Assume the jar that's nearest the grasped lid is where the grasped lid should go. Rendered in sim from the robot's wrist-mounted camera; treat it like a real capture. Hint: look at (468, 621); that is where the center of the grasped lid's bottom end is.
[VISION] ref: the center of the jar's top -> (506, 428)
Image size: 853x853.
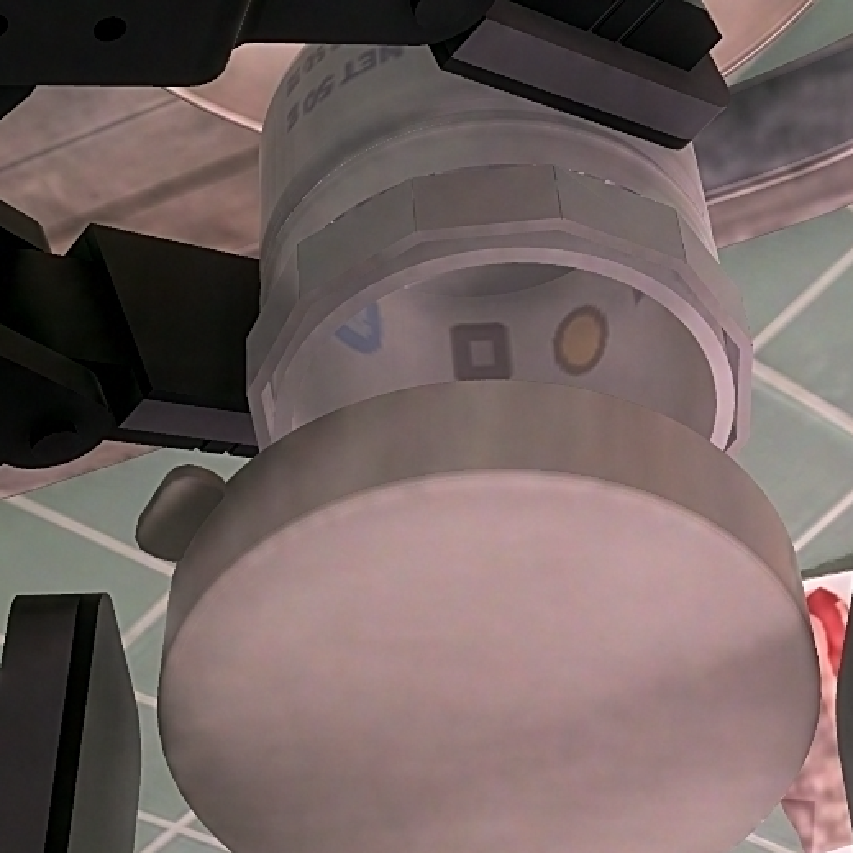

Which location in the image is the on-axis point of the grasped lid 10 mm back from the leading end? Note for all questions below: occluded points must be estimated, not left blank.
(471, 707)

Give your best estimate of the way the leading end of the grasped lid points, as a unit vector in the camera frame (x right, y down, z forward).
[-0.08, -0.68, 0.73]

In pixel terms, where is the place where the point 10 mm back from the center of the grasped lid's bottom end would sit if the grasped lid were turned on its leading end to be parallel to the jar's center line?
(475, 716)

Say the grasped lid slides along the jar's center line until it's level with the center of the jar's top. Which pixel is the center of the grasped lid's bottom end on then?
(447, 343)

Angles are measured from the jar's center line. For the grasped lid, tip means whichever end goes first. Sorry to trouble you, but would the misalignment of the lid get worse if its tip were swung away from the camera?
Yes

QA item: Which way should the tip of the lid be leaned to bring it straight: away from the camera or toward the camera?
The tip should be leaned 6° toward the camera.

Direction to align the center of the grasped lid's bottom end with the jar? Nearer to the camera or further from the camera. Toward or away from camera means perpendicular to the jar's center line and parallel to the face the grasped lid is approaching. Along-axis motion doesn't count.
Further

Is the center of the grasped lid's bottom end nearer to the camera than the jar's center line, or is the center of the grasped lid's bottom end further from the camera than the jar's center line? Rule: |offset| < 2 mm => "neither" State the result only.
Nearer

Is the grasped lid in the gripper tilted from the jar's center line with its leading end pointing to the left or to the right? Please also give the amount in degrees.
1° right

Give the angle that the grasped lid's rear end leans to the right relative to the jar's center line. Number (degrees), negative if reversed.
-1
